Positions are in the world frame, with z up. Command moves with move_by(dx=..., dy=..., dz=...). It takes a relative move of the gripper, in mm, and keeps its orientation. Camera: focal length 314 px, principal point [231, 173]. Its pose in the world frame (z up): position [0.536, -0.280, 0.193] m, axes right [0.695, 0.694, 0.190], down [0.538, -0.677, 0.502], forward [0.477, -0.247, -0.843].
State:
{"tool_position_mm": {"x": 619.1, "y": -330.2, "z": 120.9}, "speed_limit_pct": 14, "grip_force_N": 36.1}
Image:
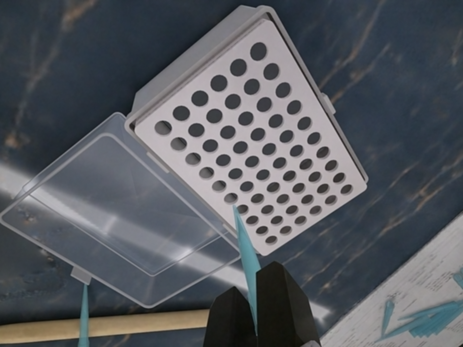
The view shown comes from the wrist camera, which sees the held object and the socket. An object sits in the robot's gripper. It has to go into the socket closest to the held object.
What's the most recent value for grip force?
36.1 N

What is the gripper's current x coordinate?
619.1

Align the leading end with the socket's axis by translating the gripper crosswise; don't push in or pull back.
move_by(dx=1.4, dy=-1.2, dz=0.0)
